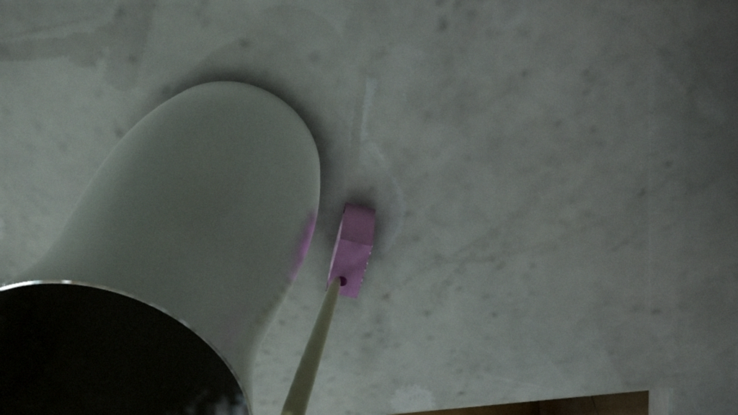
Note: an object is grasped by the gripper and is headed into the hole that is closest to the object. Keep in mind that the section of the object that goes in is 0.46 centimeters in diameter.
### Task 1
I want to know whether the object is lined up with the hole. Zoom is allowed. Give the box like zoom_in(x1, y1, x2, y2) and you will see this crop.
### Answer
zoom_in(290, 240, 390, 340)
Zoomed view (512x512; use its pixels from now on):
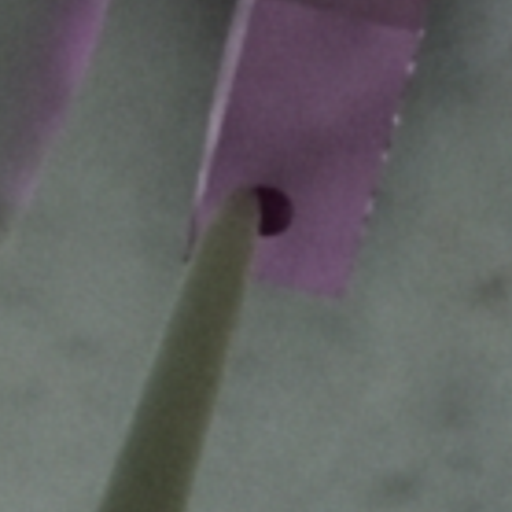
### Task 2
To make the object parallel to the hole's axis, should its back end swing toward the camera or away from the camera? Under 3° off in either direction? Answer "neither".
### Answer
Away
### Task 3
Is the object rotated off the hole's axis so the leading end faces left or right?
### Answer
Right
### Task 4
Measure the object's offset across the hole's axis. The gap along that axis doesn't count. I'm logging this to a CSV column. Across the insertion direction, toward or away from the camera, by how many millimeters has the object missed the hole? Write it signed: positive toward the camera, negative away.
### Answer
2.5
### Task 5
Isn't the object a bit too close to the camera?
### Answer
Yes
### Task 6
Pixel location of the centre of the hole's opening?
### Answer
(263, 211)
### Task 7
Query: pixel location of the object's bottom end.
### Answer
(243, 196)
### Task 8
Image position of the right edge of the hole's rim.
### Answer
(293, 215)
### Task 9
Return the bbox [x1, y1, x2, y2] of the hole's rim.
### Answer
[233, 186, 293, 236]
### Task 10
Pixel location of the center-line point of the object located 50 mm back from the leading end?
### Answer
(179, 393)
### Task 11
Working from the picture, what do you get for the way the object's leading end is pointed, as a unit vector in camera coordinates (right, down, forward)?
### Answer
[0.05, -0.18, 0.98]
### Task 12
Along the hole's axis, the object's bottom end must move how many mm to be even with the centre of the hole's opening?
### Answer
1.9 mm
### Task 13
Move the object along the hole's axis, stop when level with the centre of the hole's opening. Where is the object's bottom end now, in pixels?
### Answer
(245, 184)
